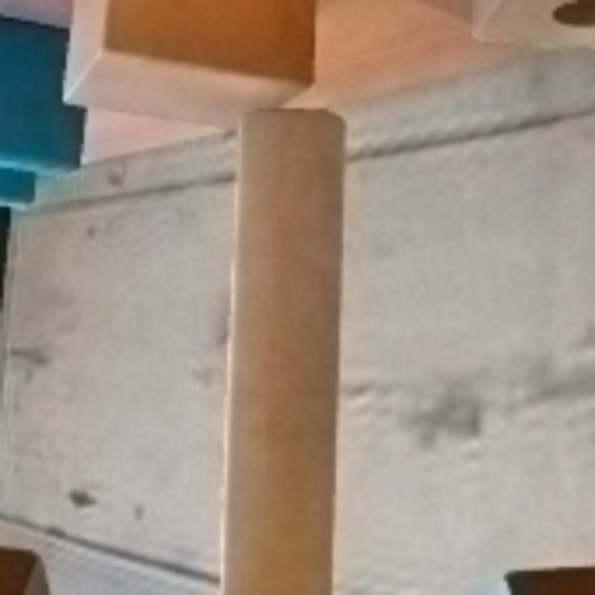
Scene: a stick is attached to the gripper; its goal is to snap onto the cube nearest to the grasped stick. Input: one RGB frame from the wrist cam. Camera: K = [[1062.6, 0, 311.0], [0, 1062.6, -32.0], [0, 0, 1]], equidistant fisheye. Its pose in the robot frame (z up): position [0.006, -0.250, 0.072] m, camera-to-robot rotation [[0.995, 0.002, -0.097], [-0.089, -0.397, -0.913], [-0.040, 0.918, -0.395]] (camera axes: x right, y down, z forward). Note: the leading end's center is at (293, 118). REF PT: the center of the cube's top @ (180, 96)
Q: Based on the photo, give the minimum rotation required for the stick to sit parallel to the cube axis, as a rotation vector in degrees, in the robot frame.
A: [-4, -1, 0]

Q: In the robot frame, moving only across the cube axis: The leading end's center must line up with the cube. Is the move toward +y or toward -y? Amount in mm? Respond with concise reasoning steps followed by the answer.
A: Move to the right ≈ -16.2 mm, along [0.99, -0.17, 0.00]
Move further from the camera ≈ -4.2 mm, along [-0.17, -0.99, 0.00]
y: -16.2 × -0.17 + -4.2 × -0.99 = 6.9 mm
Answer: 6.9 mm +y

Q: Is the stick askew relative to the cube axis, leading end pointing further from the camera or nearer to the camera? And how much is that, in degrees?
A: 4 degrees nearer

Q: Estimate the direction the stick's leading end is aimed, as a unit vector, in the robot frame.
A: [-0.01, 0.07, -1.00]

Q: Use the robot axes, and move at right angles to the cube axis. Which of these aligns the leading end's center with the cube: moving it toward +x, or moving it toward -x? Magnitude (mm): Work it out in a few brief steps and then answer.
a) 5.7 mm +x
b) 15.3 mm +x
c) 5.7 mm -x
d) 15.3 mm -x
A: Move to the right ≈ -16.2 mm, along [0.99, -0.17, 0.00]
Move further from the camera ≈ -4.2 mm, along [-0.17, -0.99, 0.00]
x: -16.2 × 0.99 + -4.2 × -0.17 = -15.3 mm
Answer: d

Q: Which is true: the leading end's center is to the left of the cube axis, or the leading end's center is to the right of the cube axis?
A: right

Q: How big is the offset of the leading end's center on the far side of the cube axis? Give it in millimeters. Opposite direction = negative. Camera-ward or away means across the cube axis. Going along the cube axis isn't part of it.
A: 4.2

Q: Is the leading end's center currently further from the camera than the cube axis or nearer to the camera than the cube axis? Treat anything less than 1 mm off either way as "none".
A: further

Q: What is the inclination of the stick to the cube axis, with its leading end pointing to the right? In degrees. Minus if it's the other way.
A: -1
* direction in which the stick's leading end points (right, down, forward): [0.02, -0.94, 0.34]

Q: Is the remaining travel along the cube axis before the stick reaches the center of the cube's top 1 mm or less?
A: yes
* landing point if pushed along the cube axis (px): (293, 112)
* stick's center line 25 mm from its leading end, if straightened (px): (284, 290)
